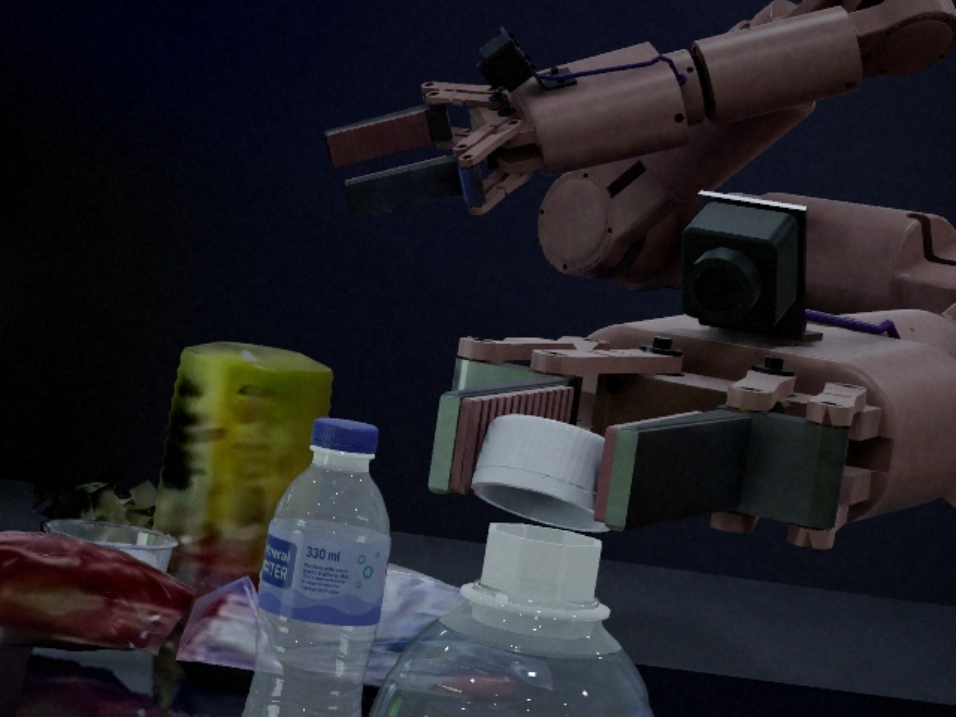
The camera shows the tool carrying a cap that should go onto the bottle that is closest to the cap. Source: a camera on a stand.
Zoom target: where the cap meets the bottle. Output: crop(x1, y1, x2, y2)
crop(400, 410, 630, 640)
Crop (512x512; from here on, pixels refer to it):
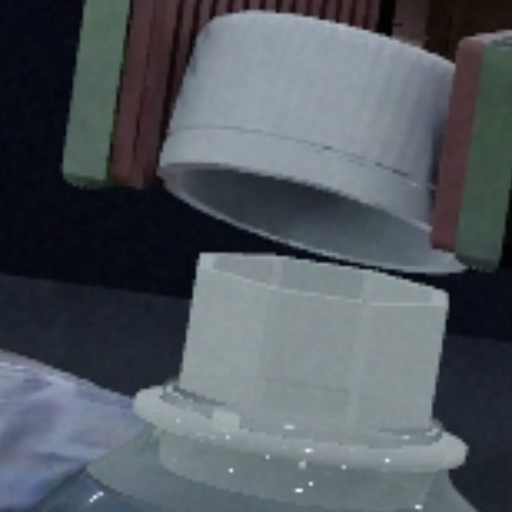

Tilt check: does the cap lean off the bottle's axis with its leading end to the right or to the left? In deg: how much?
Left, 7°

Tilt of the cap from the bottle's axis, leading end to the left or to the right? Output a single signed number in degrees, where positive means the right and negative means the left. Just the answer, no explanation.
-7

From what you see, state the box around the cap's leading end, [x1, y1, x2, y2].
[156, 161, 471, 273]

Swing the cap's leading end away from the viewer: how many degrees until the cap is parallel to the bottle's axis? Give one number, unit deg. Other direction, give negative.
+19

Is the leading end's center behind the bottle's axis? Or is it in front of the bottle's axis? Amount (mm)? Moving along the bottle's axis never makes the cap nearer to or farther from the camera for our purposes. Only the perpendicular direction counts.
Can't tell exactly from this view: somewhere between 7.0 mm in front and 4.0 mm behind. I'd look again from closer, or from another side.

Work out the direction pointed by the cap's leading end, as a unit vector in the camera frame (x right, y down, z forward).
[-0.28, 0.93, -0.25]

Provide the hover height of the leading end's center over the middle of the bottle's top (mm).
6.0 mm

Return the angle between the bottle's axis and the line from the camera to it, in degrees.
82°

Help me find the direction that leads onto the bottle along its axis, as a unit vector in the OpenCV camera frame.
[-0.15, 0.99, 0.07]

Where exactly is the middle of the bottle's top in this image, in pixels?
[323, 279]

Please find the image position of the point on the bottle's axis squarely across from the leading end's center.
[333, 215]

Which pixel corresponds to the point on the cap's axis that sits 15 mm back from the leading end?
[357, 65]

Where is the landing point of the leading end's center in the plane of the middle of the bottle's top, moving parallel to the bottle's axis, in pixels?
[303, 282]
